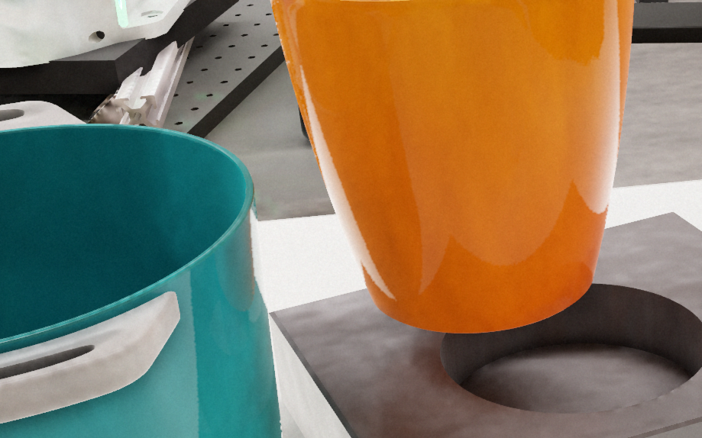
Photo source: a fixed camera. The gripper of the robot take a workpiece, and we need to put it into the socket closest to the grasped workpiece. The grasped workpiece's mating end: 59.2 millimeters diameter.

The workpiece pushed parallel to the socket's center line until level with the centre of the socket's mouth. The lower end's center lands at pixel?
[485, 333]
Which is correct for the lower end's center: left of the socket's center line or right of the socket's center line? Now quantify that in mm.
Left, 20 mm
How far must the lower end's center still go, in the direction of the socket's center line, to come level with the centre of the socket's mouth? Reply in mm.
14 mm
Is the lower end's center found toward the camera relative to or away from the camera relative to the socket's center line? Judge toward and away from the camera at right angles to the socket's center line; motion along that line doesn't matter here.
Away
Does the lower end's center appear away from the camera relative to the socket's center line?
Yes
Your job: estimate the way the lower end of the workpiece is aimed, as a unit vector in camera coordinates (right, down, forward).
[0.13, 0.90, 0.42]
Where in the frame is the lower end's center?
[481, 282]
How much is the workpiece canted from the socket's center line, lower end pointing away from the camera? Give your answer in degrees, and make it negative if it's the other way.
0
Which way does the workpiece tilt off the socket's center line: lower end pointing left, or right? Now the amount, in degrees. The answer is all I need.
Right, 1 degree
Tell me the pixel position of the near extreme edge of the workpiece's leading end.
[481, 336]
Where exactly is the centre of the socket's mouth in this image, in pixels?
[572, 343]
